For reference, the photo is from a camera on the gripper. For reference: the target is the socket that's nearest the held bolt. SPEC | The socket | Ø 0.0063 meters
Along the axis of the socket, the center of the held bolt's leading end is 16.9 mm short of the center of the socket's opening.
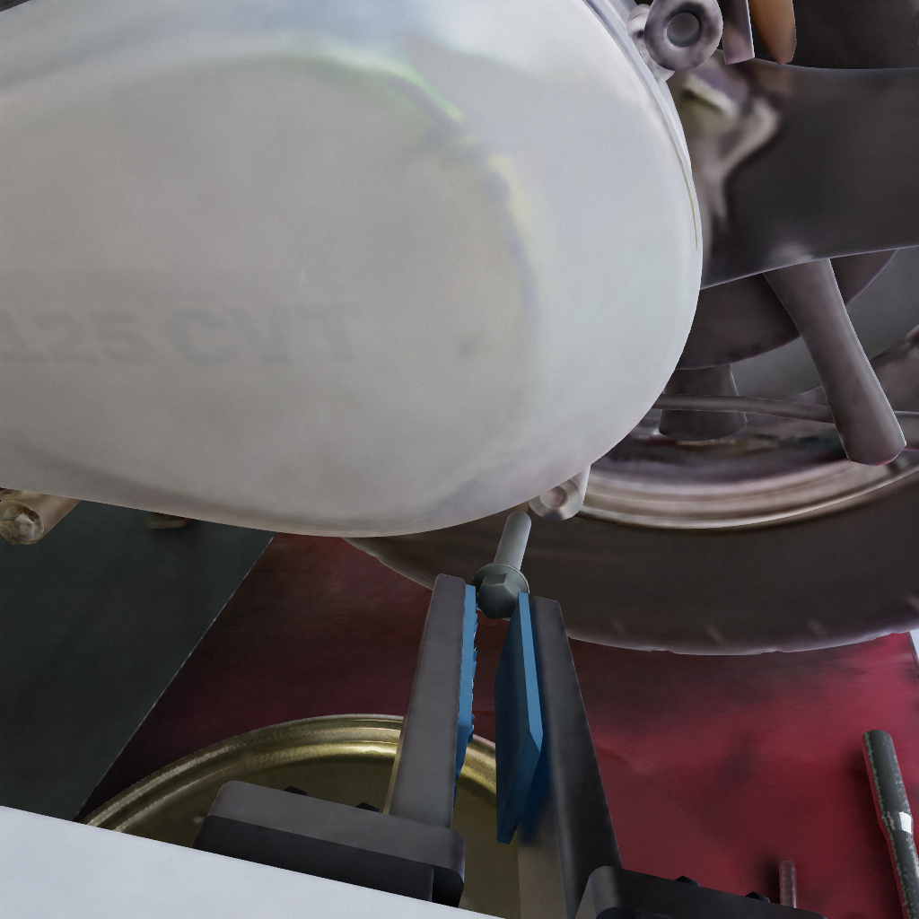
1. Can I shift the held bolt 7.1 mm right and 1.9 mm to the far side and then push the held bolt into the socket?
No. Swing the held bolt's rear end 9° to the far side, pivoting on its leading end. Then make that move, and guide it straight in.
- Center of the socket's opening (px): (554, 497)
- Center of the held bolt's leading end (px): (519, 520)
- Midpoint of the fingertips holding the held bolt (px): (487, 630)
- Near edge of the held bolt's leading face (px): (521, 510)
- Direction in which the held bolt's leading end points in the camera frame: [0.18, -0.35, 0.92]
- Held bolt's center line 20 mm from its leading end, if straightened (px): (506, 569)
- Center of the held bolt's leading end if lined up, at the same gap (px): (546, 534)
